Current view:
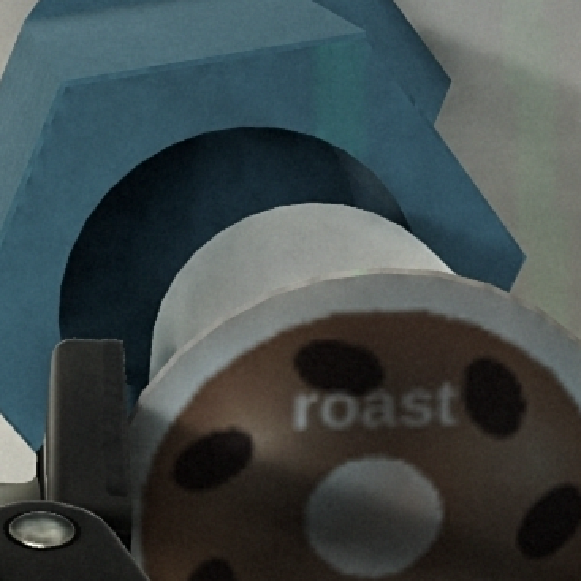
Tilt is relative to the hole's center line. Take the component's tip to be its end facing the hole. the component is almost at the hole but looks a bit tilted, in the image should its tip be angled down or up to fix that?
its tip should be angled down.

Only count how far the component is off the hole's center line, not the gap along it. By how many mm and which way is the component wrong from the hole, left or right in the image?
7.0 mm right

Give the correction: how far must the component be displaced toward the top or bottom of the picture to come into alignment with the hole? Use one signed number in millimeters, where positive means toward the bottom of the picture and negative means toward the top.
-3.8 mm

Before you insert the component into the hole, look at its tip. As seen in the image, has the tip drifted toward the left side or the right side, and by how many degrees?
The right side, 7.2 degrees

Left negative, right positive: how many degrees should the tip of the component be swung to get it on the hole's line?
-7.2°
